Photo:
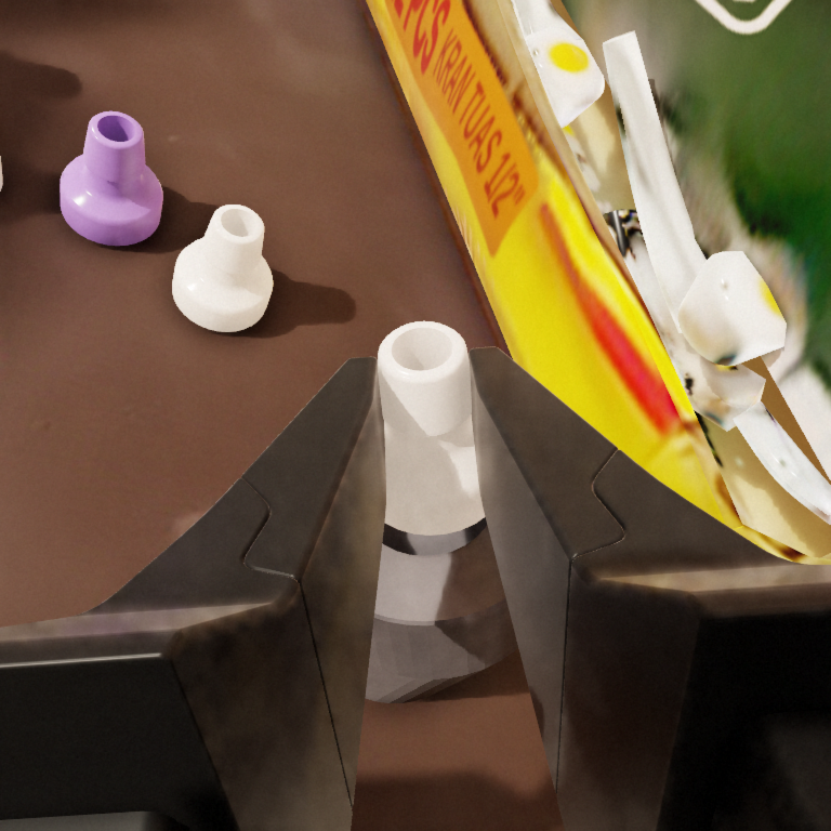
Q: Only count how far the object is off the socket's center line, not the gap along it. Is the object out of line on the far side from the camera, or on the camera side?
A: On the camera side, 9.1 mm.

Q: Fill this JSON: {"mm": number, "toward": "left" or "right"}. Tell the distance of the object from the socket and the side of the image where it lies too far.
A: {"mm": 1.4, "toward": "right"}

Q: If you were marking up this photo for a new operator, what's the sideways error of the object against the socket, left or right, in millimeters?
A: Right, 1.4 mm

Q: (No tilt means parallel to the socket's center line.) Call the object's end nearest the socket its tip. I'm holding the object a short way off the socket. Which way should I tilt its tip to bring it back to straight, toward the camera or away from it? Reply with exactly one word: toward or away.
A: away

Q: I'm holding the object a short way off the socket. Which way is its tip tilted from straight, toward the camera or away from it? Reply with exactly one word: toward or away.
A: toward
